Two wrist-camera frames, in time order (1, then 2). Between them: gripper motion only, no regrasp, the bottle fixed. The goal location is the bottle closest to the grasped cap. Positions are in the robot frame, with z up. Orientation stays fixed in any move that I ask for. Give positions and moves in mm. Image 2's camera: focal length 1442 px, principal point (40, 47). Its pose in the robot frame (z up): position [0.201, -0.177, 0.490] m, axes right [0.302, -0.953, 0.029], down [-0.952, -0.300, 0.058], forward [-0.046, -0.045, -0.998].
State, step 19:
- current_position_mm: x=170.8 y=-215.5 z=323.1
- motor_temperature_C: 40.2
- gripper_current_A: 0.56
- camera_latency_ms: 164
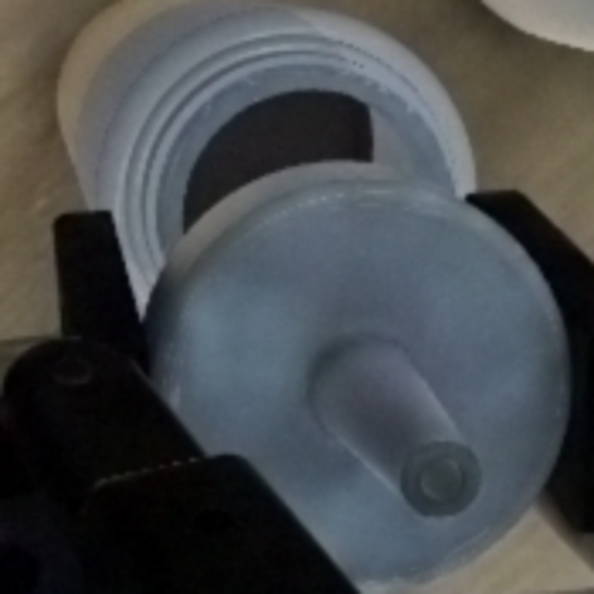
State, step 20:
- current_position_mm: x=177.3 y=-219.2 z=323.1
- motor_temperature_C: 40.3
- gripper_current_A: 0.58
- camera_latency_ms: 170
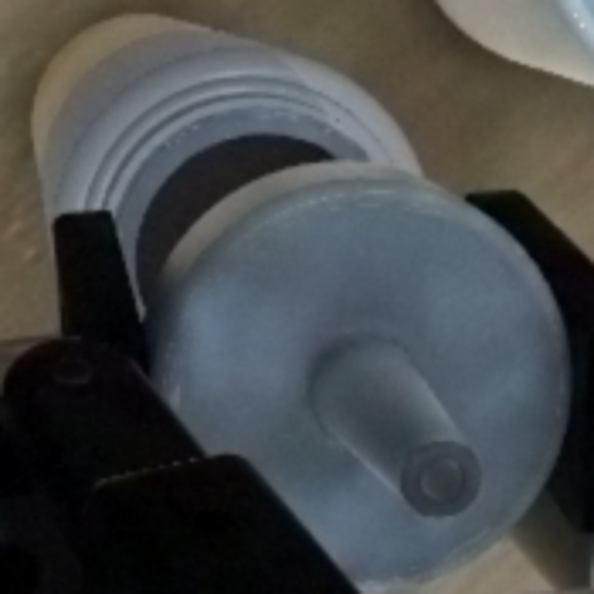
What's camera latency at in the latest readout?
170 ms

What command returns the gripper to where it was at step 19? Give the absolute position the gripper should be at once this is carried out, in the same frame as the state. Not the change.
x=170.8 y=-215.5 z=323.1

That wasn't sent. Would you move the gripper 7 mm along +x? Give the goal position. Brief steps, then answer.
Now at x=177.3 y=-219.2 z=323.1
Move by x=7.0 y=0.0 z=0.0
x: 177.3 + 7.0 = 184.3
y: -219.2 + 0.0 = -219.2
z: 323.1 + 0.0 = 323.1
=> x=184.3 y=-219.2 z=323.1
